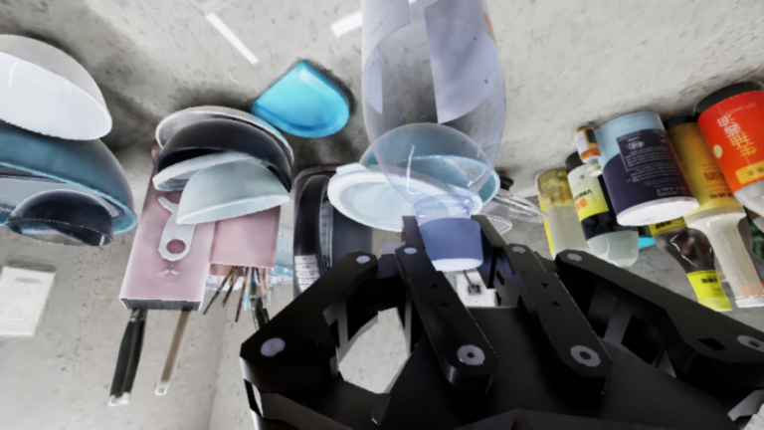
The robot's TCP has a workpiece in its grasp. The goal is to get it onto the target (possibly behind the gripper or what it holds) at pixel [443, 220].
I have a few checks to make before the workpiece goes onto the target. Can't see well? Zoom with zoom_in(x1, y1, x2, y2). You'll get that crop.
zoom_in(390, 180, 490, 280)
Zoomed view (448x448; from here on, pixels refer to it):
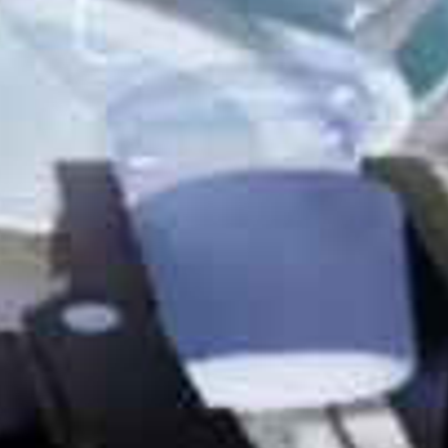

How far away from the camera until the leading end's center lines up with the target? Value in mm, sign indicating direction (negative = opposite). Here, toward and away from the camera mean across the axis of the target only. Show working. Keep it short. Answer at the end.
Leading end at [257, 215], target at [237, 179]
Gap along the axis ≈ 3.6 mm
Pushed straight on, it lands at [254, 184]
Its miss has a component of 6.4 px further from the camera
Scale that way ≈ 3.25 px/mm
Offset = 6.4 / 3.25 = 2.0 mm
Answer: -2.0

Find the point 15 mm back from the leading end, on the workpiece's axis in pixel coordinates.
[269, 351]

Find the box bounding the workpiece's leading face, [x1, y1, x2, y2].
[120, 166, 400, 255]

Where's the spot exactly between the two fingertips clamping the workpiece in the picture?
[228, 232]

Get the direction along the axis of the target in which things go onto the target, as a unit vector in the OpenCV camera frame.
[-0.02, -0.92, 0.38]

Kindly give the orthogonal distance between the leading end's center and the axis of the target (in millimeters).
2.7 mm
